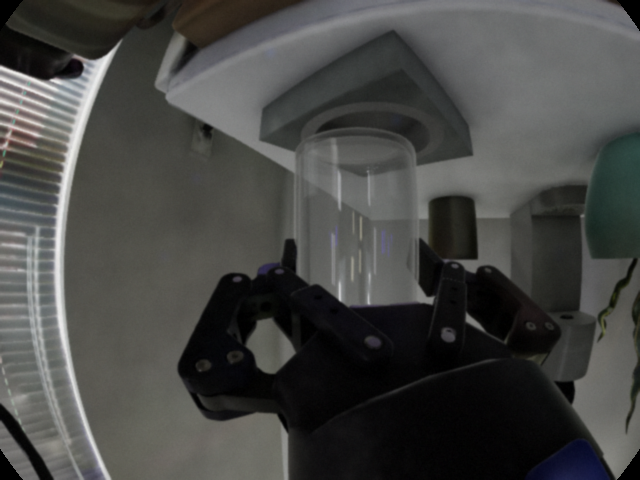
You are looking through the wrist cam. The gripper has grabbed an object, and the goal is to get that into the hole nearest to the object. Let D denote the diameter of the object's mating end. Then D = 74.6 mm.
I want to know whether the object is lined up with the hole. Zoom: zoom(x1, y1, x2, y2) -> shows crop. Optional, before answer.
zoom(190, 70, 490, 370)
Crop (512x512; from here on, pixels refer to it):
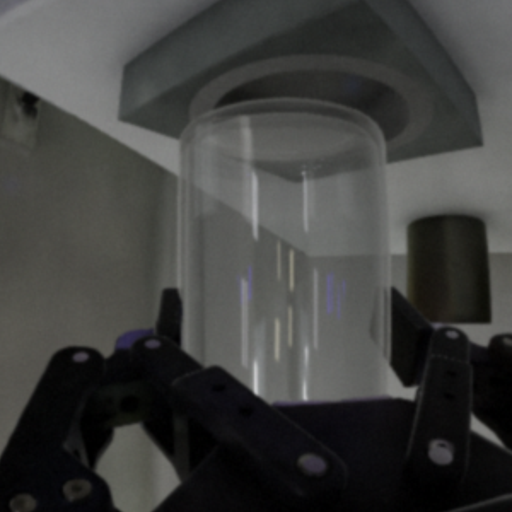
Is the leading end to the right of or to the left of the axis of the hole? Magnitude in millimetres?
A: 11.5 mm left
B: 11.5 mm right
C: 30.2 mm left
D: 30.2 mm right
A
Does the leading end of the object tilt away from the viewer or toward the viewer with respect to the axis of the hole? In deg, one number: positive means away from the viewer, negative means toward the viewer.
-6
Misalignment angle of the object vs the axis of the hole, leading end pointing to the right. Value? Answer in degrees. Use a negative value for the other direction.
-1
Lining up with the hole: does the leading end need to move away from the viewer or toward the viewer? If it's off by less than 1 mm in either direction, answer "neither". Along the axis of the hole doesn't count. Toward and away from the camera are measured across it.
Away
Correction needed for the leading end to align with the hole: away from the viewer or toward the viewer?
Away
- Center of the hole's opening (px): [311, 121]
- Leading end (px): [281, 130]
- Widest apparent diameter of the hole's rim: 199 px
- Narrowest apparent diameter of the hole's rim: 86 px
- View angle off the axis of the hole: 65°
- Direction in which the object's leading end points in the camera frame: [-0.01, -1.00, -0.03]
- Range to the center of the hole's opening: 17.6 cm
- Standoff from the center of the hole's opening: 6.6 mm
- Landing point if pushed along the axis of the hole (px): [280, 114]
